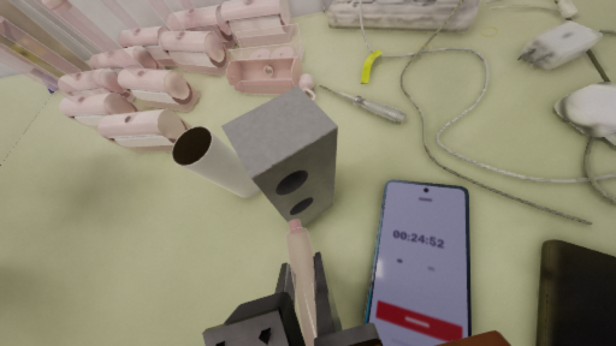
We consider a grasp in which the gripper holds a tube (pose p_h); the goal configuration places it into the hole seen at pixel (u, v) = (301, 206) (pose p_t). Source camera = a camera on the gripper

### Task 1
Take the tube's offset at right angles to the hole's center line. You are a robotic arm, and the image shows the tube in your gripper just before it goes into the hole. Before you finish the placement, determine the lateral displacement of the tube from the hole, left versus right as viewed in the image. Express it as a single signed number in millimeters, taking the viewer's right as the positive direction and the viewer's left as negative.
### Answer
-12.7 mm

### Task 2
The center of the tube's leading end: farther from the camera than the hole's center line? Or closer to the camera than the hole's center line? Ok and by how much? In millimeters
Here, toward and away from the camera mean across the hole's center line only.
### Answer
Unclear from this view: probably between 0.0 mm and 13.0 mm farther. A closer look or another angle would help.

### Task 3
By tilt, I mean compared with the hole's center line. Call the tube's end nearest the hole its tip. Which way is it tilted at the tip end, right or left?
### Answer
right

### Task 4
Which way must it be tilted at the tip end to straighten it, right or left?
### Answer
left

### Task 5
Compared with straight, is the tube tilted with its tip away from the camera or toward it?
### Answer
It's tilted with its tip away from the camera.

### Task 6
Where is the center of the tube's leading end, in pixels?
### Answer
(293, 221)

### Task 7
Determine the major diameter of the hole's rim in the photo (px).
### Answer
28 px

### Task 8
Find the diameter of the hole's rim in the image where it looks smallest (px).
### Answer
9 px

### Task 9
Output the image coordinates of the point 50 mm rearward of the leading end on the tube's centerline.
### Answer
(307, 284)

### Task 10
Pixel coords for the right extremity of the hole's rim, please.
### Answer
(313, 198)

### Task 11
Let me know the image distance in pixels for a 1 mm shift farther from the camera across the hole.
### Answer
0.4

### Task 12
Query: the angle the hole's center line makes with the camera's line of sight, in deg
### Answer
71 degrees

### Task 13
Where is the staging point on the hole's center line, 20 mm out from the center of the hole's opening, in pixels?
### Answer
(314, 226)

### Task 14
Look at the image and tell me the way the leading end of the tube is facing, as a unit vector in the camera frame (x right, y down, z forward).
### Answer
[-0.24, -0.80, 0.54]

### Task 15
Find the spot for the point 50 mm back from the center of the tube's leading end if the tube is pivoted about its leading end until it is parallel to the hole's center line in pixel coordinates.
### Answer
(327, 275)

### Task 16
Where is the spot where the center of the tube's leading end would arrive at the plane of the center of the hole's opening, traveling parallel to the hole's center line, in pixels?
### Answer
(291, 217)
